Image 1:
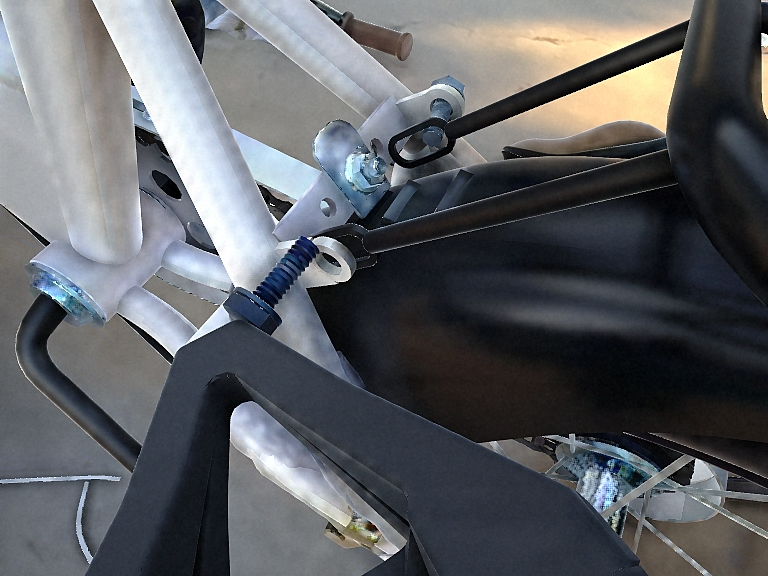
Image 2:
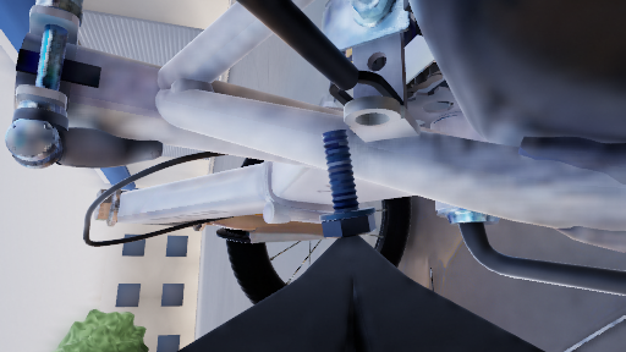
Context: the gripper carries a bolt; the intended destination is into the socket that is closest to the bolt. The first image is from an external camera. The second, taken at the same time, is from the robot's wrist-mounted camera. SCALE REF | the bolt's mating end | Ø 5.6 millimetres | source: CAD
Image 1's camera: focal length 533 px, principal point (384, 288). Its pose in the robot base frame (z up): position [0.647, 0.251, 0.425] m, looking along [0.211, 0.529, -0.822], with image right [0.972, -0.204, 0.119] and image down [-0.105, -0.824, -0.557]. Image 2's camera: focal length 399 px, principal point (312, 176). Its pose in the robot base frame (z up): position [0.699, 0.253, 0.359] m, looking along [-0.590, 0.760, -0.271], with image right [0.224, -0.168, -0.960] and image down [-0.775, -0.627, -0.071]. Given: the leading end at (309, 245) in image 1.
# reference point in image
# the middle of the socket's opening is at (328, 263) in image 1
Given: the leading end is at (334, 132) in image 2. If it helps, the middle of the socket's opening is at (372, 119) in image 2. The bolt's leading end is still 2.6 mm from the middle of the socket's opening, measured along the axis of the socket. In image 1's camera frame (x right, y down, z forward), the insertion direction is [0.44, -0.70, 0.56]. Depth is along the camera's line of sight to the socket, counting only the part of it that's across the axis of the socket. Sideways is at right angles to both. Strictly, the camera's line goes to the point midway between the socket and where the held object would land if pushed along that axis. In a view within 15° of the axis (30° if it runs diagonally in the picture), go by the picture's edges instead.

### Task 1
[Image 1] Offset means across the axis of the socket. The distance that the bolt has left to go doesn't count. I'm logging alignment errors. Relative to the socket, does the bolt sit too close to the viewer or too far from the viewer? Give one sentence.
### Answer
It sits too close to the viewer.

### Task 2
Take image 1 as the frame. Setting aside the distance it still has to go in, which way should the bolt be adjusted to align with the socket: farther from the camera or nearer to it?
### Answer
Farther

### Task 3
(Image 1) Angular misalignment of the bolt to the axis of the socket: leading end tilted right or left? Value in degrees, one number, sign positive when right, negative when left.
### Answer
1.8

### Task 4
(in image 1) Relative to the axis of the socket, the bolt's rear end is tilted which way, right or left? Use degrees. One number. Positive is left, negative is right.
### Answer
1.8

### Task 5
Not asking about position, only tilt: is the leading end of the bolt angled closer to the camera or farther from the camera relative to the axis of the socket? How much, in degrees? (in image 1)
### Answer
closer, 14.2 degrees

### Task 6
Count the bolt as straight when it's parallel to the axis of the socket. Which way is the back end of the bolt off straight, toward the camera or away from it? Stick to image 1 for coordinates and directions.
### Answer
Away from the camera, by 14.2°.

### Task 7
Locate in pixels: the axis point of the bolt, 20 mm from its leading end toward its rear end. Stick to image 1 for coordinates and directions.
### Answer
(250, 316)

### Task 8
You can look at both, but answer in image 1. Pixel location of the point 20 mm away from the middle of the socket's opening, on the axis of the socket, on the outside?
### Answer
(280, 328)

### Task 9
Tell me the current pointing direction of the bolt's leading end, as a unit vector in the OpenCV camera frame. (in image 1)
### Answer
[0.55, -0.76, 0.35]

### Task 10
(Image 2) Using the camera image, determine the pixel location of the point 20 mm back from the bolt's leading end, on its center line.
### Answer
(349, 225)

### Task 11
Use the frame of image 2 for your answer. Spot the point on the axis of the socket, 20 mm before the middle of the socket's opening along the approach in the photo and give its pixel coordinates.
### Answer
(373, 212)

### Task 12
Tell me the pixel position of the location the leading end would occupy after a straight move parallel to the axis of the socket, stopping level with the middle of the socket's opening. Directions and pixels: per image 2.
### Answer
(334, 121)

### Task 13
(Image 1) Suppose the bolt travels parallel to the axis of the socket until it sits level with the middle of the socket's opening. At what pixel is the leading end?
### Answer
(315, 237)

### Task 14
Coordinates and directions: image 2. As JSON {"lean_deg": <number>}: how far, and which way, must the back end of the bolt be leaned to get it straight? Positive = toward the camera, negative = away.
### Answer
{"lean_deg": 11.0}

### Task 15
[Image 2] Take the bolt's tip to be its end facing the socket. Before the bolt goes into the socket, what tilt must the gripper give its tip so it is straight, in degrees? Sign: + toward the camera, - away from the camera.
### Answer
-11.0°

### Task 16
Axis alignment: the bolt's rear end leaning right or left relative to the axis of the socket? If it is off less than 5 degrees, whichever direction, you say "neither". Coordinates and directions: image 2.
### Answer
right

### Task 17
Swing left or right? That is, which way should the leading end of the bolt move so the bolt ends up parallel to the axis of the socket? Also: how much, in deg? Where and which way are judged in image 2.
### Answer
right, 9.2 degrees
